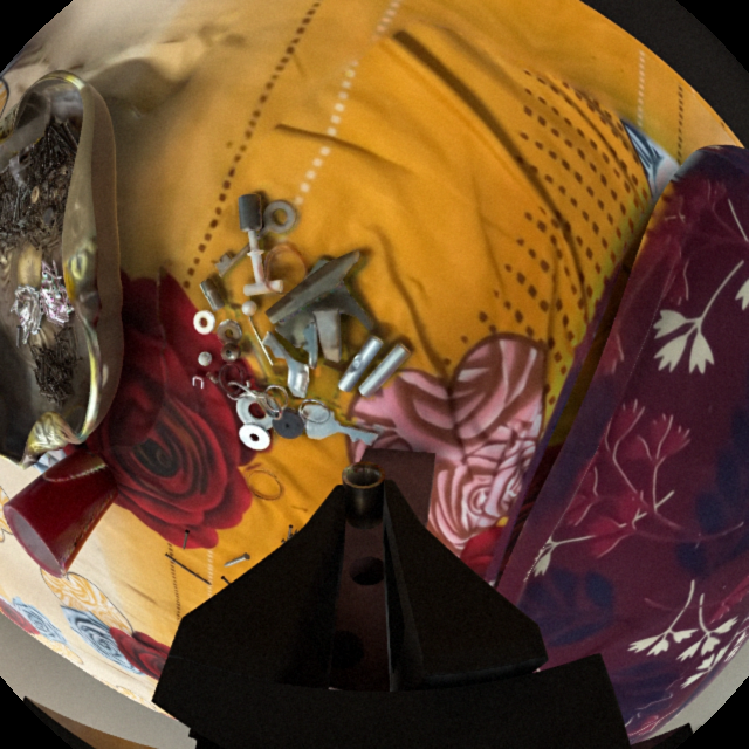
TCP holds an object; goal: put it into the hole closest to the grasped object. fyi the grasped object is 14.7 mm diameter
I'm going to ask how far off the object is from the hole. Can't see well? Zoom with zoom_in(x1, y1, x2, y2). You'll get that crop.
zoom_in(290, 430, 480, 620)
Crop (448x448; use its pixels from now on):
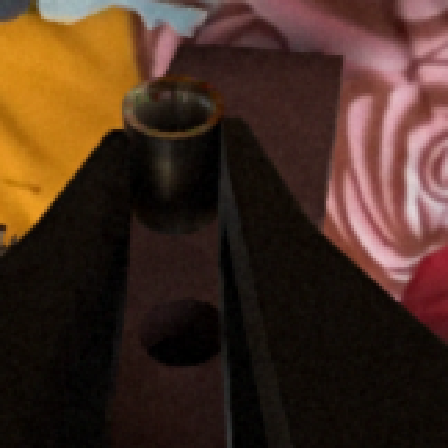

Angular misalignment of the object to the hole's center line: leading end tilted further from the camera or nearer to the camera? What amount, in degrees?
further, 2°

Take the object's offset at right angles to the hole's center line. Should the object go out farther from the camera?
No

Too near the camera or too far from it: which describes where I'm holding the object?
Too far from it.

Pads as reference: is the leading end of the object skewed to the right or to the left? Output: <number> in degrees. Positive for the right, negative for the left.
2
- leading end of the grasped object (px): (176, 201)
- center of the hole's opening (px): (183, 331)
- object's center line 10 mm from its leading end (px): (174, 156)
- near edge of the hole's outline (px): (185, 366)
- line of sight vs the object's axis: 44°
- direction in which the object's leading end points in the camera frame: [0.00, 0.93, 0.37]
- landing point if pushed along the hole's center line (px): (183, 310)
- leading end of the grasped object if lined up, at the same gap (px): (175, 222)
